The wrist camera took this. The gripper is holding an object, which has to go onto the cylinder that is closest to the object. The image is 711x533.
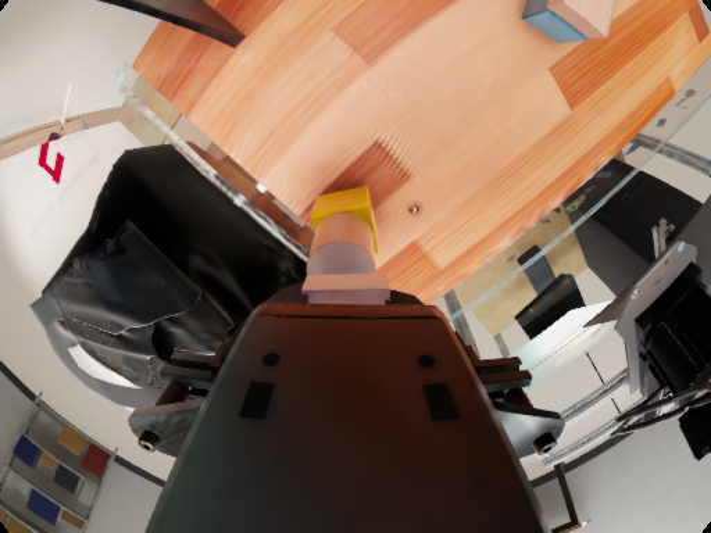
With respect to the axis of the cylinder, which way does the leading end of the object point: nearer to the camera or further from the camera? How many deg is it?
Further, 13 degrees

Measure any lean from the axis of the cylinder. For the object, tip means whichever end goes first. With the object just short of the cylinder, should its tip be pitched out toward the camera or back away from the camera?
Out toward the camera

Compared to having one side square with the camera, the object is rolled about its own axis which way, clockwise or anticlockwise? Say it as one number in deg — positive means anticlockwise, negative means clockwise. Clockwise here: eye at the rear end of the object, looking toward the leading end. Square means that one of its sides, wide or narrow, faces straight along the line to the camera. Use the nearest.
4

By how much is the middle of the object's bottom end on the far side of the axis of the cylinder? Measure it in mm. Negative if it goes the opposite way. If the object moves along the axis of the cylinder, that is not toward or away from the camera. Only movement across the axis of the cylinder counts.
7.6
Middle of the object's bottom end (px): (347, 308)
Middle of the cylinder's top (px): (340, 272)
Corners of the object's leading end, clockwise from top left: (306, 273), (386, 272), (384, 339), (312, 340)
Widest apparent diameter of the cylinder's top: 70 px
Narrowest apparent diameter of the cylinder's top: 58 px
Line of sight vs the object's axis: 27 degrees
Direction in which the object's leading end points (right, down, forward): [-0.01, -0.33, 0.94]
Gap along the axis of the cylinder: 13.6 mm
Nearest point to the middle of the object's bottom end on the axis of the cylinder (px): (339, 292)
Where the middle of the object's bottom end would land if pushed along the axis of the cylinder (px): (348, 288)
